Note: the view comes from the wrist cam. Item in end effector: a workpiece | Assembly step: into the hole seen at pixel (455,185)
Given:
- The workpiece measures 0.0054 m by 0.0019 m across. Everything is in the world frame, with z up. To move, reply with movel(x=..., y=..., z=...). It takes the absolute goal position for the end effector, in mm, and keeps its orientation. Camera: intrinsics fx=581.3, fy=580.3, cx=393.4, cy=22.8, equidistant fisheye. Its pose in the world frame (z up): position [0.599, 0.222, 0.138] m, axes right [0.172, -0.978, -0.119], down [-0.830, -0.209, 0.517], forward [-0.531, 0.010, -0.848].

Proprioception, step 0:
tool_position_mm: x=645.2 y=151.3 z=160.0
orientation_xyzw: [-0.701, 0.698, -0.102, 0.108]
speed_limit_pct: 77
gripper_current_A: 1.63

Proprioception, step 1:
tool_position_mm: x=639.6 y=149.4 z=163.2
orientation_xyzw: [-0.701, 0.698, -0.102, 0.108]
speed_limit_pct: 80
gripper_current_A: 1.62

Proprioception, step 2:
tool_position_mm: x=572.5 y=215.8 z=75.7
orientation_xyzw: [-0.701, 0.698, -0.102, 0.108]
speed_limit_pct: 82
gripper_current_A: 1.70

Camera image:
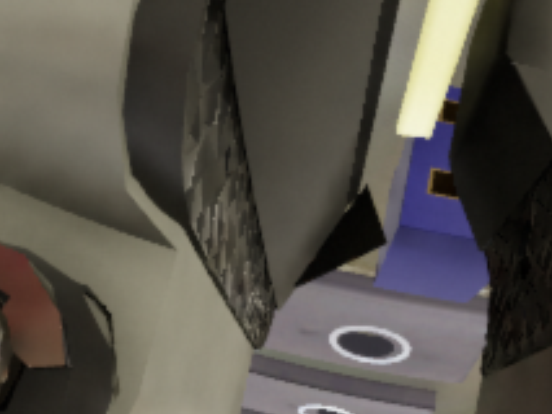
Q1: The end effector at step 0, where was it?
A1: x=645.2 y=151.3 z=160.0
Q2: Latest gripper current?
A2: 1.70 A
